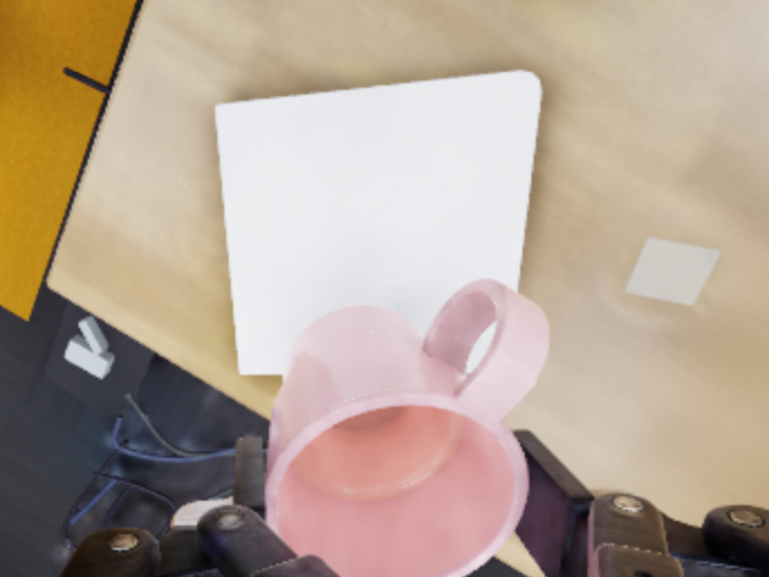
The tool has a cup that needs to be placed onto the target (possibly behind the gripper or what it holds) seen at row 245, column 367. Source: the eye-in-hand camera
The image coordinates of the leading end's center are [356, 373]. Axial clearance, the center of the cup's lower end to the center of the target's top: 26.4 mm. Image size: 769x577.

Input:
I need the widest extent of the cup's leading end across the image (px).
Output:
150

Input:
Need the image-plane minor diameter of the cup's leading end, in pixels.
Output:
129

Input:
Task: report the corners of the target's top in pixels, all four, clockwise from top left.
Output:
[207, 98], [544, 68], [512, 378], [239, 374]

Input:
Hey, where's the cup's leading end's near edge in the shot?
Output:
[380, 305]

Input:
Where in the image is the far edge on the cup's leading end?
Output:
[335, 433]

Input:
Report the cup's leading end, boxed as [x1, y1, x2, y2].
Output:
[282, 303, 430, 434]

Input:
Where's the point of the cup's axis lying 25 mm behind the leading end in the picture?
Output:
[368, 415]

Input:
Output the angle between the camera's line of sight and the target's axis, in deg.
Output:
14

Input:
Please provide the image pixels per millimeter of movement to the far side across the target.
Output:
3.1

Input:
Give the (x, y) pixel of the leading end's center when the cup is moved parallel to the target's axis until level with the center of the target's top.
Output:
[365, 343]

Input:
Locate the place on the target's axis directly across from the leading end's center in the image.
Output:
[359, 266]

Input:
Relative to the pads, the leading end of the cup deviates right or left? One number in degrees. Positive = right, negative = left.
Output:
0

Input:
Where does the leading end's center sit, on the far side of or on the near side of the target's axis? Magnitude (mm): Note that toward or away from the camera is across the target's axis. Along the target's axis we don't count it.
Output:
32.3 mm to the far side

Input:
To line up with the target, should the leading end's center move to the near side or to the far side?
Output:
Near side

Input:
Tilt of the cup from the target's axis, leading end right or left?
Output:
Left

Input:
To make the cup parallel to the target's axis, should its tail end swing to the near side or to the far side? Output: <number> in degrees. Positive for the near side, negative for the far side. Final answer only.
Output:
1

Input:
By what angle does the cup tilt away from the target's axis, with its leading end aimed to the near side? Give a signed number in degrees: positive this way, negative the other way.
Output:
1
